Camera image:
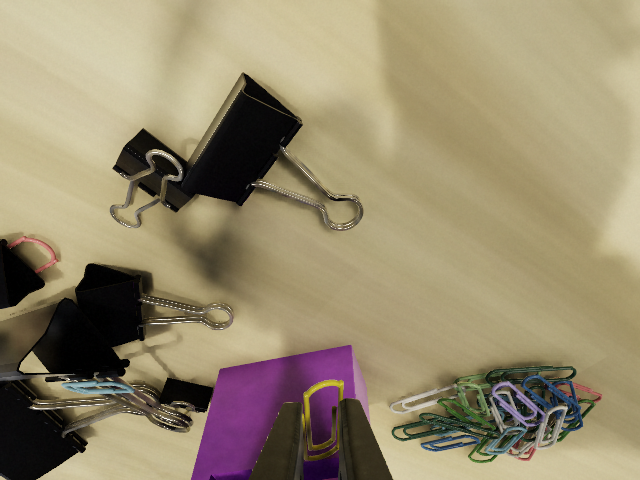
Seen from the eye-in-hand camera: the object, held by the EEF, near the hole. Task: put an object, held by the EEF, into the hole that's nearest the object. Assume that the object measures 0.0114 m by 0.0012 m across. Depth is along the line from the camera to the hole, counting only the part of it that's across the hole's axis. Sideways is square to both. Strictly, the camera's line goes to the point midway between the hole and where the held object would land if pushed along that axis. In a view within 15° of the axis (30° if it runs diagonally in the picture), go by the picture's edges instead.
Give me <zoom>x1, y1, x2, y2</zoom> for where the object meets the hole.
<zoom>220, 320, 380, 480</zoom>
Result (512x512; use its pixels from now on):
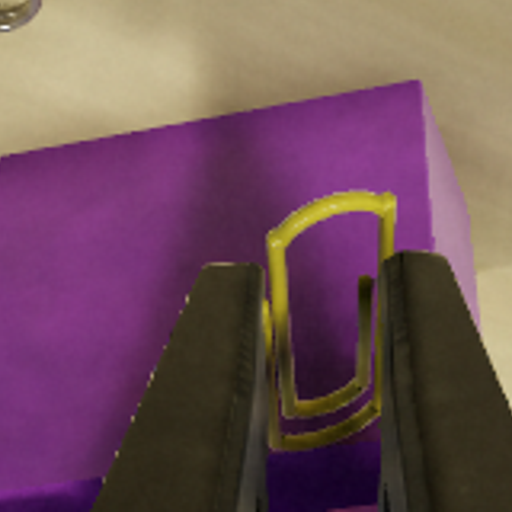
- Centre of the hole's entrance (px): (308, 480)
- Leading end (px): (327, 439)
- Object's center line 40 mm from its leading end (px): (322, 212)
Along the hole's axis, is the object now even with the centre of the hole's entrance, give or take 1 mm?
Yes
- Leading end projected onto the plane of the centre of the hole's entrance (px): (330, 444)
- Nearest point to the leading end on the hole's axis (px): (306, 475)
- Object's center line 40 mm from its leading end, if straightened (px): (179, 184)
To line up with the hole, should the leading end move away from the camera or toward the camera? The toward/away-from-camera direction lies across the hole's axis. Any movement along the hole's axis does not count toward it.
Toward
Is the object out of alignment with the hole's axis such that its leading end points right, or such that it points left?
Left
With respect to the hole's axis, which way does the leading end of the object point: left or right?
Left
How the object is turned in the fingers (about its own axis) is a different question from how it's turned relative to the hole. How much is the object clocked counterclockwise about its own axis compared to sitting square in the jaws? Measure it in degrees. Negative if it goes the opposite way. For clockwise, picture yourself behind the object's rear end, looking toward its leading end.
18
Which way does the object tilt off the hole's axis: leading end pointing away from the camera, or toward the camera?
Away
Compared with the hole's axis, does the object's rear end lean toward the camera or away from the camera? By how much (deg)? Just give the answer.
Toward, 12°
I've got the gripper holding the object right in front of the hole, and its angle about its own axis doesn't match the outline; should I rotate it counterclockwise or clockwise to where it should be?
Rotate it 17° clockwise.
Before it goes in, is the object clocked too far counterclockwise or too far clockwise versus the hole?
counterclockwise
